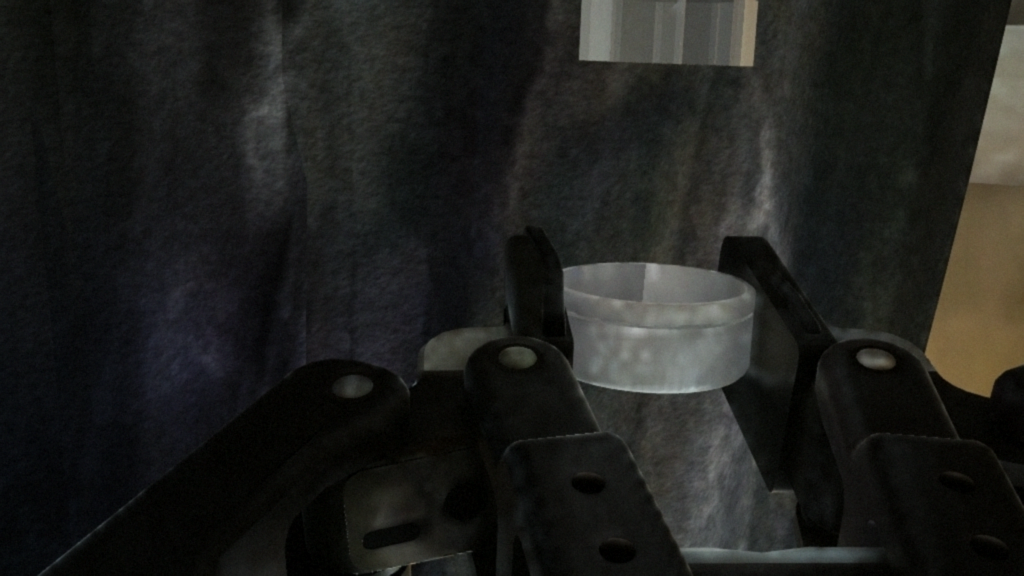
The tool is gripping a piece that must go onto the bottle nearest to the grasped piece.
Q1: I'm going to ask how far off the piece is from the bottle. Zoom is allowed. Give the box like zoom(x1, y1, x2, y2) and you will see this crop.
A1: zoom(410, 0, 850, 440)
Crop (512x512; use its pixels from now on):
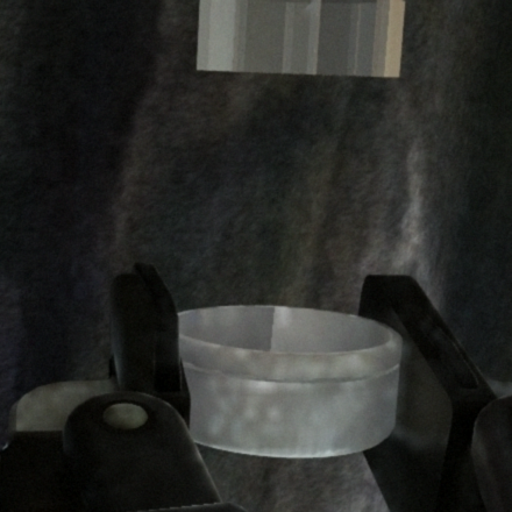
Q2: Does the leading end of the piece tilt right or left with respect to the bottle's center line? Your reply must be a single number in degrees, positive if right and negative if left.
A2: -0.1
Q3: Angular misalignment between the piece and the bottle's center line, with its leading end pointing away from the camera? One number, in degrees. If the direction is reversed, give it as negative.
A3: -0.6
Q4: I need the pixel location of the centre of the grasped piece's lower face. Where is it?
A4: [280, 327]
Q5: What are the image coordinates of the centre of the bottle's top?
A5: [298, 73]
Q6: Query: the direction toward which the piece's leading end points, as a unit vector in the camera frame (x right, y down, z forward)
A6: [0.03, -0.98, -0.21]
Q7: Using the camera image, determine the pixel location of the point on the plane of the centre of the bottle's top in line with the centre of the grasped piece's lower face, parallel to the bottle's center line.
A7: [295, 73]
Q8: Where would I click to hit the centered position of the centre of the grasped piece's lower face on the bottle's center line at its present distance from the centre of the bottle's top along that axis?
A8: [283, 326]
